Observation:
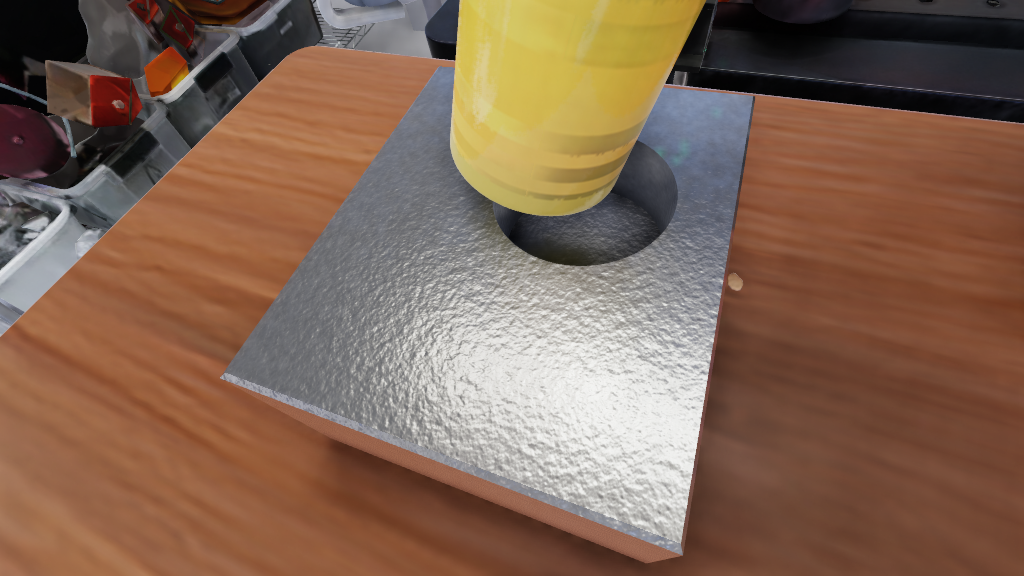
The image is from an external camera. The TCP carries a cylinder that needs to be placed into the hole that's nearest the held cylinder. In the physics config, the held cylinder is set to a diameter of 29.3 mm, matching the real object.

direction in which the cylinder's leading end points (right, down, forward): [-0.17, 0.52, 0.83]
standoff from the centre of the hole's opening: 5.2 mm
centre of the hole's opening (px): (582, 191)

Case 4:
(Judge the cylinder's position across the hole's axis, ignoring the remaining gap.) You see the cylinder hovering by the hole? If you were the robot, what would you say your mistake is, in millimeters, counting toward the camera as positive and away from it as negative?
-4.9 mm

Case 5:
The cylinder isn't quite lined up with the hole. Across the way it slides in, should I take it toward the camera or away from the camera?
toward
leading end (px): (535, 153)

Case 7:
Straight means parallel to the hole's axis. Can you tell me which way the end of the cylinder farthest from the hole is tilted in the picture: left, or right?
Right

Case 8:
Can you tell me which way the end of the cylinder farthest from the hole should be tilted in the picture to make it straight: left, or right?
Left
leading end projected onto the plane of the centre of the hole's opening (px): (537, 175)
